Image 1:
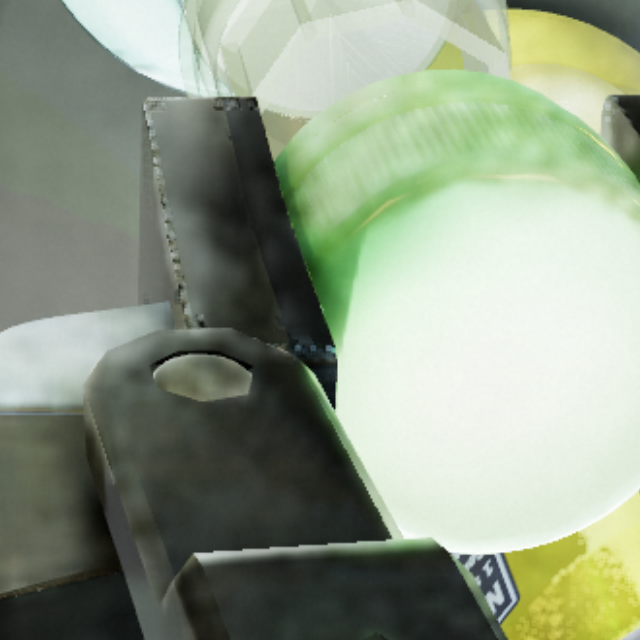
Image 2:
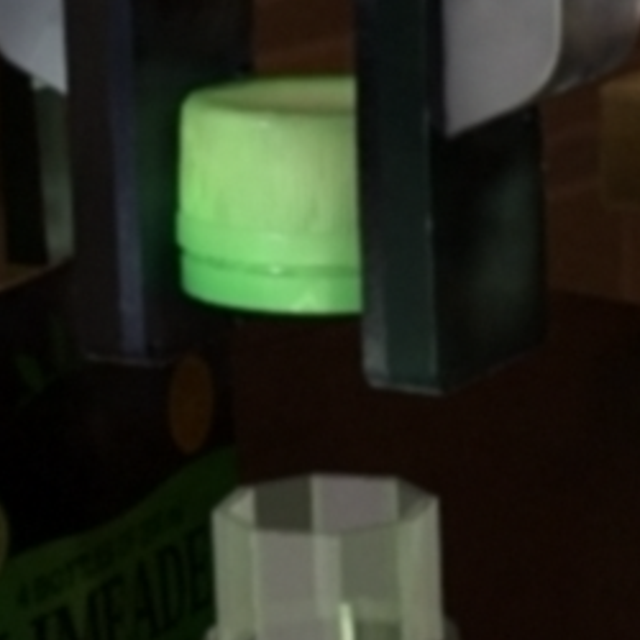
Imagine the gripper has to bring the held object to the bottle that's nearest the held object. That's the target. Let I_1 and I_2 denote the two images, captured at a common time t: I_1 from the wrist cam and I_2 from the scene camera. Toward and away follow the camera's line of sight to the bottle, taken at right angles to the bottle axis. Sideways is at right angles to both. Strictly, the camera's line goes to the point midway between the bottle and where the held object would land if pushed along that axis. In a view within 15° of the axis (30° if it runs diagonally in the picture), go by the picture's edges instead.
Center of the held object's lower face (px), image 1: [435, 254]
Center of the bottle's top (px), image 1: [382, 134]
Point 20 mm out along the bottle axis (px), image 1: [432, 252]
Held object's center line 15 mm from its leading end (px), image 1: [486, 346]
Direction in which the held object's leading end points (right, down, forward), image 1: [-0.03, -0.27, 0.96]
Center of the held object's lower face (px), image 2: [318, 287]
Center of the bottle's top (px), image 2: [324, 504]
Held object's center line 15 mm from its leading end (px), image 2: [320, 125]
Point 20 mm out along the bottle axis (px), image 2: [316, 295]
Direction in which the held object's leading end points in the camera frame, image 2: [0.01, 0.97, 0.25]
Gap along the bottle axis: 21 mm
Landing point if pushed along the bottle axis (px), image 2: [327, 503]
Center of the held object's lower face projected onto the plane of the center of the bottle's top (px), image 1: [384, 131]

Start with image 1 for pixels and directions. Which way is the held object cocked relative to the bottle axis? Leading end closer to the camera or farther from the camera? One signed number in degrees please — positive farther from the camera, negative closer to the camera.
3.4

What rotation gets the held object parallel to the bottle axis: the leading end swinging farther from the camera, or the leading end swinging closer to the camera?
Closer

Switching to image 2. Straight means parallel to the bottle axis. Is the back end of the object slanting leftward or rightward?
It slants rightward.

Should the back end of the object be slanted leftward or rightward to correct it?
It should be slanted leftward.
